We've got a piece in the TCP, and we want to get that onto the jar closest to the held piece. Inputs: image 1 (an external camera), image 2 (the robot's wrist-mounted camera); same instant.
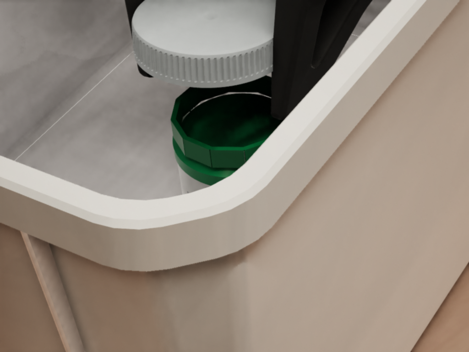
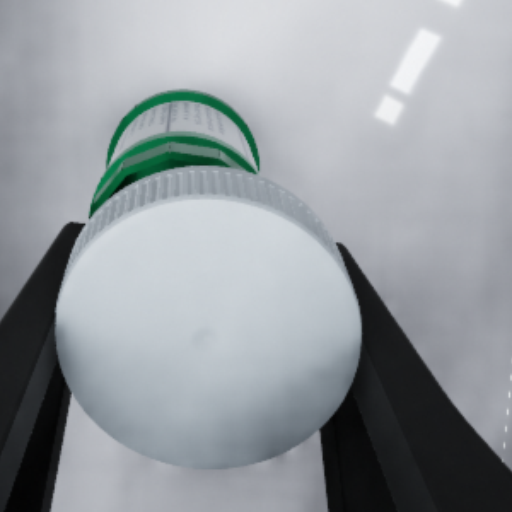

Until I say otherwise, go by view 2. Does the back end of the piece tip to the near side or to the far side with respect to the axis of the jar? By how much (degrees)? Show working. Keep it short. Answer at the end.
If it were straight, the piece would be seen about 28° from end-on
It's seen about 35° from end-on
Its back end leans 35 - 28 = 7° to the far side, so its leading end points to the near side
Answer: 7° to the far side

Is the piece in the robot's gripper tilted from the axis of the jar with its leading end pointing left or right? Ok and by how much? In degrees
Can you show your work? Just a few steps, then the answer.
Leading end at (204, 297)
10 mm back along its center line: (206, 345)
If it were straight, that would be at (207, 337)
The difference has a component of 0.4 px left
At about 7.73 px/mm, that's 0.4 / 7.73 = 0.1 mm
Its back end leans asin(0.1 / 10) = 1° that way, so its leading end points right
Answer: 1° right

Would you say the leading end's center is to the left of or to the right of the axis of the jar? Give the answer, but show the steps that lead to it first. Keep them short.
Leading end at (204, 297), jar at (181, 246)
Gap along the axis ≈ 21.4 mm
Pushed straight on, it lands at (201, 236)
Its miss has a component of 20.5 px right
Scale that way ≈ 5.57 px/mm
Offset = 20.5 / 5.57 = 3.7 mm
Answer: right

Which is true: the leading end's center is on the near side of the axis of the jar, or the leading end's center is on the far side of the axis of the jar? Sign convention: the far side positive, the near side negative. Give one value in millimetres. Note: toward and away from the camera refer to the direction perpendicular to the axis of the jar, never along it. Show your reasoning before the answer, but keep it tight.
View 2: leading end at (204, 297), jar at (181, 246)
View 1: leading end at (211, 46), jar at (234, 109)
Let g be the gap along the axis, d the offset away from view 2's camera, and s the offset to the right in view 2
s ≈ 3.7 mm
In view 2 it looks 6.9 mm out along the axis: 0.41 g + 0.91 d - 0.03 s = 6.9
In view 1 it looks 17.0 mm out along the axis: 0.79 g + 0.52 d + 0.32 s = 17.0
Solving: g = 21.3 mm, d = -1.9 mm
Answer: -1.9
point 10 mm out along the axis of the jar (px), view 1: (231, 80)
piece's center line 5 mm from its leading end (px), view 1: (211, 29)
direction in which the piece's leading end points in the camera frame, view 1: [0.03, 0.81, 0.58]
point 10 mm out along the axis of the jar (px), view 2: (180, 273)
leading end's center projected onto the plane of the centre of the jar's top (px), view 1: (219, 110)
